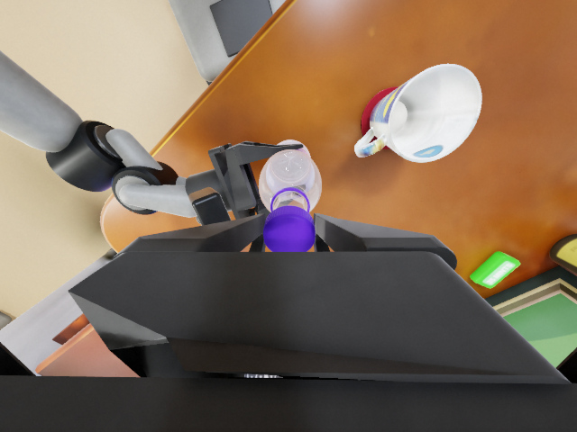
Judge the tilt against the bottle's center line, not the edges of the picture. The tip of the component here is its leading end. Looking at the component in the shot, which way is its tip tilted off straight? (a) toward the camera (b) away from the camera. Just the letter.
a
